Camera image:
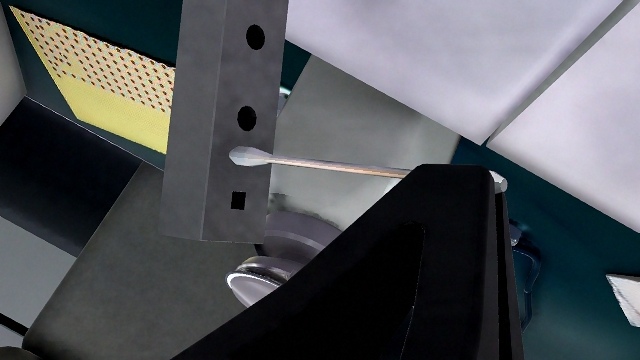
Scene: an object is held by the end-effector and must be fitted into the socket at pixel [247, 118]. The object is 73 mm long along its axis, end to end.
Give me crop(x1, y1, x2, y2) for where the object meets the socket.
crop(150, 90, 330, 270)
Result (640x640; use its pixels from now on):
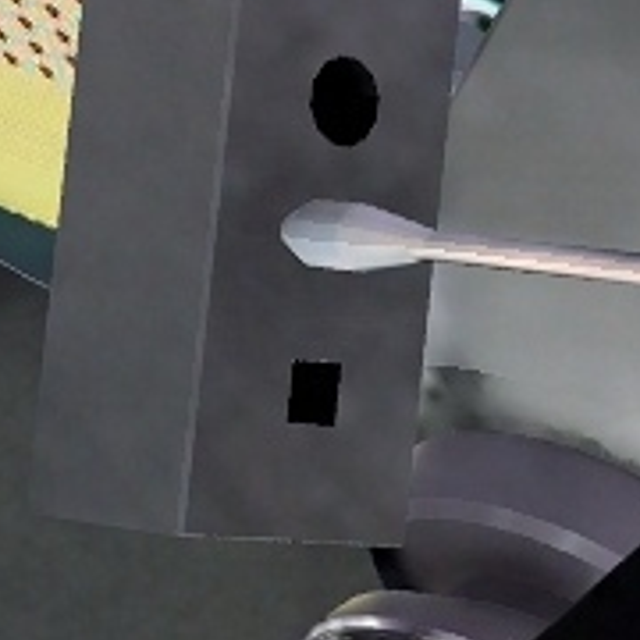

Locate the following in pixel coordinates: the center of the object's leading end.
(293, 230)

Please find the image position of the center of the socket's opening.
(345, 101)

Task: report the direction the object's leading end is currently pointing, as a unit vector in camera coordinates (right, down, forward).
[-0.71, -0.09, 0.70]

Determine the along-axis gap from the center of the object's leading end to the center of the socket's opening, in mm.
1.7 mm

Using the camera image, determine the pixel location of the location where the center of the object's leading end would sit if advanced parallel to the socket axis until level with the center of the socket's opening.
(277, 229)

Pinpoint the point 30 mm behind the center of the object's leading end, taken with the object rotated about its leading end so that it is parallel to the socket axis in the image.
(626, 241)

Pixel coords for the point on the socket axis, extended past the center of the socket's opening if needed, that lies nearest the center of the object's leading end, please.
(361, 101)

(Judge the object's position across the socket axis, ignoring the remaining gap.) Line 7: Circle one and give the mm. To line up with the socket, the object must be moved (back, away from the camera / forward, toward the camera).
Back, away from the camera, 6.0 mm

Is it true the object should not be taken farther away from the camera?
No

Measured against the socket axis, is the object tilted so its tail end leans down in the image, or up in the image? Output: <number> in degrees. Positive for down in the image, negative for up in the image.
+3

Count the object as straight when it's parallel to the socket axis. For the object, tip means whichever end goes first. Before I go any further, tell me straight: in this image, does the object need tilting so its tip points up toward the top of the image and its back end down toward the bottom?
No

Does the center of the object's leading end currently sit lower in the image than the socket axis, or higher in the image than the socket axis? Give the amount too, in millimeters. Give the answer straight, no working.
Lower, 8.7 mm

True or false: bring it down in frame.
False

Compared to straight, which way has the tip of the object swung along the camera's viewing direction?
Away from the camera

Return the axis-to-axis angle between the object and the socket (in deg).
3°
